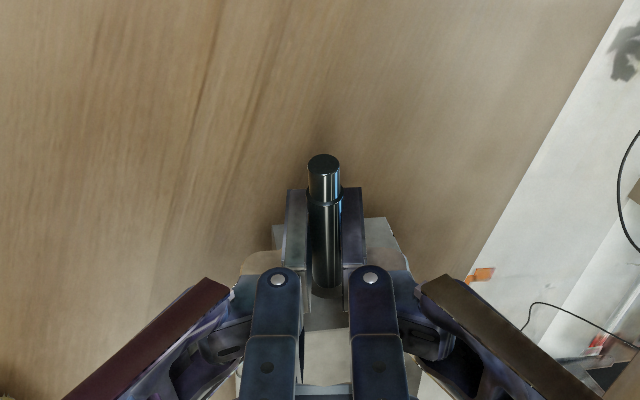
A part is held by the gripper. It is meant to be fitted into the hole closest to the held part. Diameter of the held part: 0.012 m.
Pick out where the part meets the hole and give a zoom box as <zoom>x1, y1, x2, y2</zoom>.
<zoom>240, 170, 400, 330</zoom>
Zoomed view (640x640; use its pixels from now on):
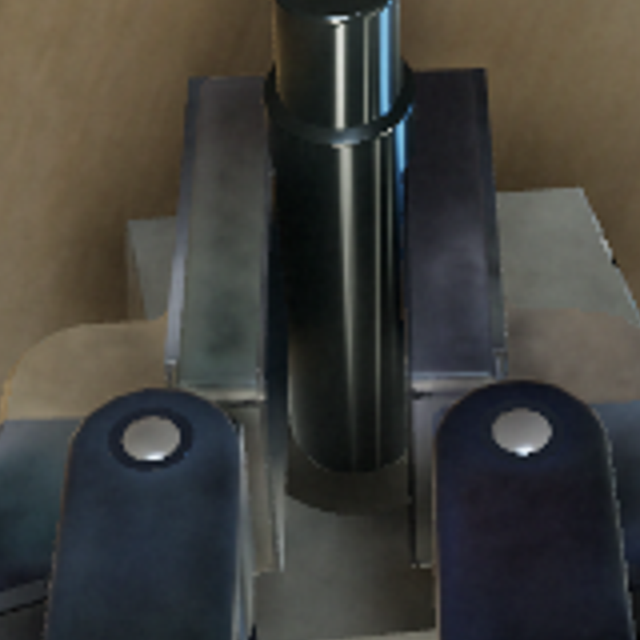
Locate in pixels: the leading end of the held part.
(355, 421)
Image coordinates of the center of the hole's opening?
(350, 452)
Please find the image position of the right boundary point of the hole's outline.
(439, 458)
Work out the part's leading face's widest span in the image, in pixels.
129
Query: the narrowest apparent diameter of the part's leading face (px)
106
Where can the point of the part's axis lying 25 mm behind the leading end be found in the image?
(347, 248)
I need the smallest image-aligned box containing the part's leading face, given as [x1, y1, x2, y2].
[291, 369, 420, 475]
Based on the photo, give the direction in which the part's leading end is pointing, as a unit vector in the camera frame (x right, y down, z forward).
[0.04, 0.68, 0.73]
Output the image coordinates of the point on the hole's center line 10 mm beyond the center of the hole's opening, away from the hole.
(355, 370)
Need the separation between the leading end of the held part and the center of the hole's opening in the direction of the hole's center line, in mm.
3
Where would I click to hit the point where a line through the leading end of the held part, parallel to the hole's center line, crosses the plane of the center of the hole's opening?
(353, 449)
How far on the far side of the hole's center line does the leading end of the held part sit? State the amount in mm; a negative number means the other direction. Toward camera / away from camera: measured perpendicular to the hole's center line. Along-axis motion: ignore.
0
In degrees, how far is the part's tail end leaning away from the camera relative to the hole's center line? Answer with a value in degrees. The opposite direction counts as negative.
-13
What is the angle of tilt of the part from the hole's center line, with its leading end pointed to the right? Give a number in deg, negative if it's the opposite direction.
4
